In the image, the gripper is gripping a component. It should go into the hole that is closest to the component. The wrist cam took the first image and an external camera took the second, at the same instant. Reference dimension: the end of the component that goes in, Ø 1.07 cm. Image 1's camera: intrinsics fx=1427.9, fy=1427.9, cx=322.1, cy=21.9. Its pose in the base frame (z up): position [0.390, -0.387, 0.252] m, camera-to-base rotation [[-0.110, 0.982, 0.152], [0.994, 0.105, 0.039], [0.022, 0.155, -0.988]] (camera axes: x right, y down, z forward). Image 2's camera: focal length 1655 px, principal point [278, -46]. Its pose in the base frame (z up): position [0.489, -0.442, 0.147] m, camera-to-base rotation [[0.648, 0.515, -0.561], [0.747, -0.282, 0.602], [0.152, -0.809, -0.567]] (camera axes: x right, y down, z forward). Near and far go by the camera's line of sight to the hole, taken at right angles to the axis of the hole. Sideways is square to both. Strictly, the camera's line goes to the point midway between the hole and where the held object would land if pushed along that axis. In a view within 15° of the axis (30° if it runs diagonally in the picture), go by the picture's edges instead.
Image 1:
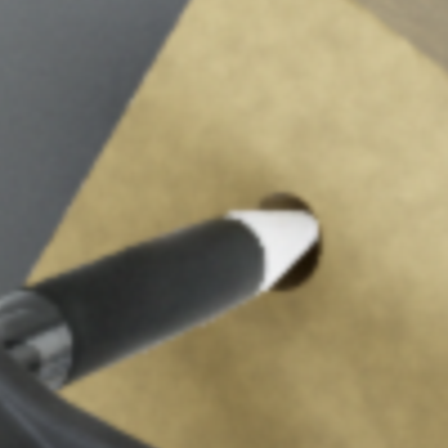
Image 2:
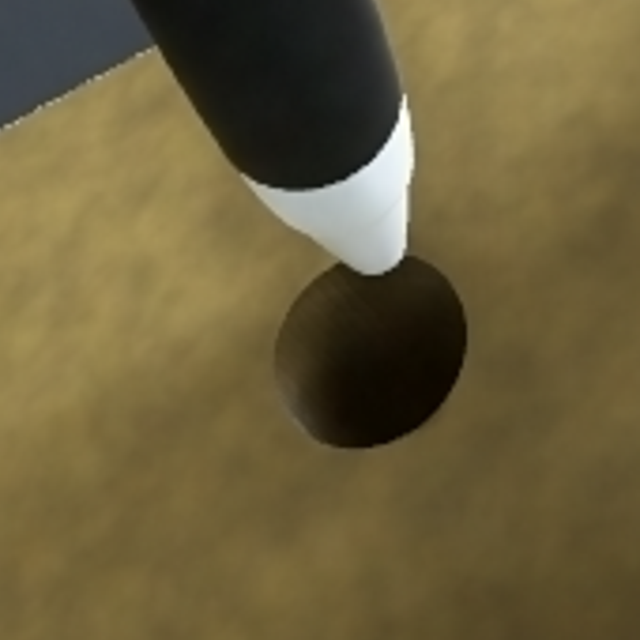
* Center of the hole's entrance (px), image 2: [367, 346]
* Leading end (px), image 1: [305, 227]
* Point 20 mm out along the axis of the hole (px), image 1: [187, 247]
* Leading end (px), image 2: [375, 247]
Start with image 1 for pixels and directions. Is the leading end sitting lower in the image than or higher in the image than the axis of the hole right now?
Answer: Higher
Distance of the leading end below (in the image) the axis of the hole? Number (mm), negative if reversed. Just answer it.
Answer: -1.6
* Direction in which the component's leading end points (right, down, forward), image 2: [0.24, 0.56, 0.79]
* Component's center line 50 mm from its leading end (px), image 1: [57, 331]
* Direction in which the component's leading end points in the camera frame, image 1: [0.48, -0.08, 0.87]
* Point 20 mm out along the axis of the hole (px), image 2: [228, 197]
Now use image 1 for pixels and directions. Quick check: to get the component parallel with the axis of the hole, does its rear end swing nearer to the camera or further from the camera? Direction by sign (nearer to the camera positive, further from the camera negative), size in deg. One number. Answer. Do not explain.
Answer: -3
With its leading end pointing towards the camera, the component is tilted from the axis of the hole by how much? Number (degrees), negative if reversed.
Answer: -3
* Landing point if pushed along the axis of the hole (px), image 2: [387, 262]
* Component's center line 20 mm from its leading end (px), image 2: [300, 89]
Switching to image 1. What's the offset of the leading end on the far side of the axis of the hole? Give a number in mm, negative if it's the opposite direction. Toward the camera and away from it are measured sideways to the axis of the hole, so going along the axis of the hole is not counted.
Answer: -5.5
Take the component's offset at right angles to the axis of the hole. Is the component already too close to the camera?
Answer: Yes
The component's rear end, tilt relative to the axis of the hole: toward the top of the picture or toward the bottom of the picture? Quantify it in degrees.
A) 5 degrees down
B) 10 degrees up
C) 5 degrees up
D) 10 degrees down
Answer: D
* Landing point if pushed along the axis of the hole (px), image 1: [314, 227]
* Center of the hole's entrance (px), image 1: [280, 241]
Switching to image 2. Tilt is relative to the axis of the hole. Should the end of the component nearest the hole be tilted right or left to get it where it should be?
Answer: right
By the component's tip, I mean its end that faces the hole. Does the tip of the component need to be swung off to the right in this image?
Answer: Yes.
